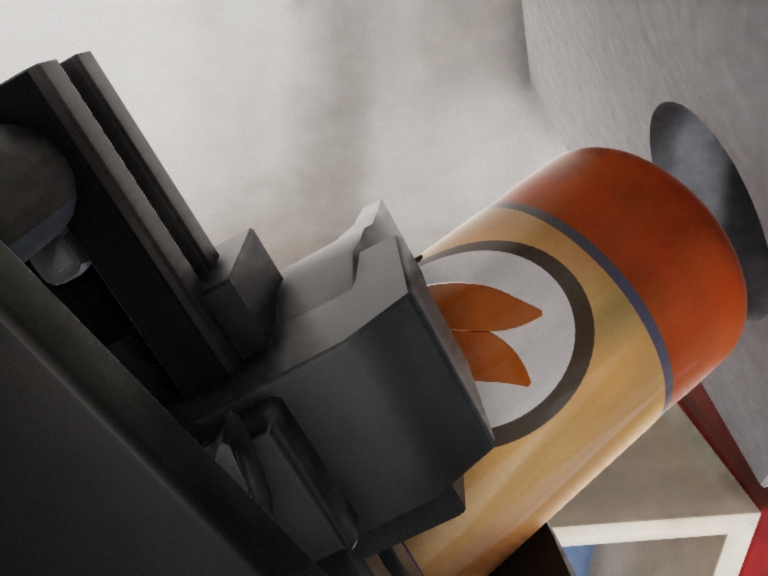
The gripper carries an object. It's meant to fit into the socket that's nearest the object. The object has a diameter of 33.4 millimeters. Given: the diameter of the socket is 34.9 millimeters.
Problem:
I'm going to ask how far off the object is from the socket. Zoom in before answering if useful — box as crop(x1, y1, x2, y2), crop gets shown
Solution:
crop(298, 0, 768, 470)
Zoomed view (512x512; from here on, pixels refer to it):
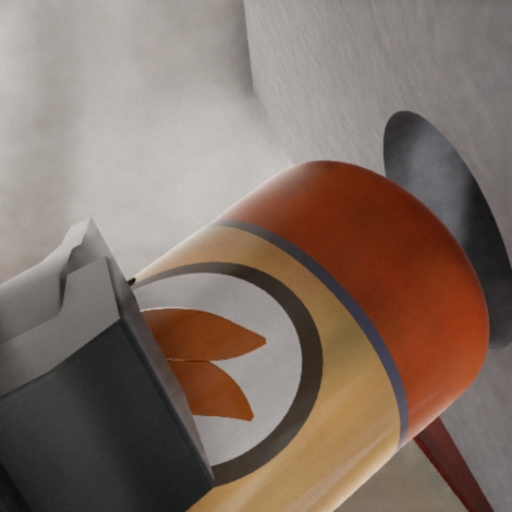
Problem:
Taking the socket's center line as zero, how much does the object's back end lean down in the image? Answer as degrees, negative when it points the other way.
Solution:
14
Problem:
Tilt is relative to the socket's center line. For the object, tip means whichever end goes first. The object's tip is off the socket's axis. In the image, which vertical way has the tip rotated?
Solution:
Up
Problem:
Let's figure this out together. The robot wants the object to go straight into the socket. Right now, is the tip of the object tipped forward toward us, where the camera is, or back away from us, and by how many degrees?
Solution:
Back away from us, 22 degrees.
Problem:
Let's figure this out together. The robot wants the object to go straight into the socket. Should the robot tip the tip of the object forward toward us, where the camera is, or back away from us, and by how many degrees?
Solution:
Forward toward us, 22 degrees.
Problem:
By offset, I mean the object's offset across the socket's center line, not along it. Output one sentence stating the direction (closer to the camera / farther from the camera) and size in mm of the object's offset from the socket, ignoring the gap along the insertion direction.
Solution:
The object is 14.8 mm closer to the camera.
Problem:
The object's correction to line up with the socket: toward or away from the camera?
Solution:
Away
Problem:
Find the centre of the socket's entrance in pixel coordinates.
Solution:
(444, 231)
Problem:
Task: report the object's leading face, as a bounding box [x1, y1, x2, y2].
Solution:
[286, 155, 496, 373]
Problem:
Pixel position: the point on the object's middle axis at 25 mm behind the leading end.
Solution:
(232, 389)
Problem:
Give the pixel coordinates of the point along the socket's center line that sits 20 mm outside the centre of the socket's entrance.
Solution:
(306, 288)
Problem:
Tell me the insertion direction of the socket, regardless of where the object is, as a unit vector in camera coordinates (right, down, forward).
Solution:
[0.92, -0.39, -0.05]
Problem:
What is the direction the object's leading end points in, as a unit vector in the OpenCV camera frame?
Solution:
[0.77, -0.55, 0.33]
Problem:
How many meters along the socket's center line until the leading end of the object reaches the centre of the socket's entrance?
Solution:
0.0135 m
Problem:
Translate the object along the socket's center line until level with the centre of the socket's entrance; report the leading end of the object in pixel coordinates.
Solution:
(487, 224)
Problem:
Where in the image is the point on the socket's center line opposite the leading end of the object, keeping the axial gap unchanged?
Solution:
(351, 270)
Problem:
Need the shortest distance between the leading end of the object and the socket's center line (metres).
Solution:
0.0148 m
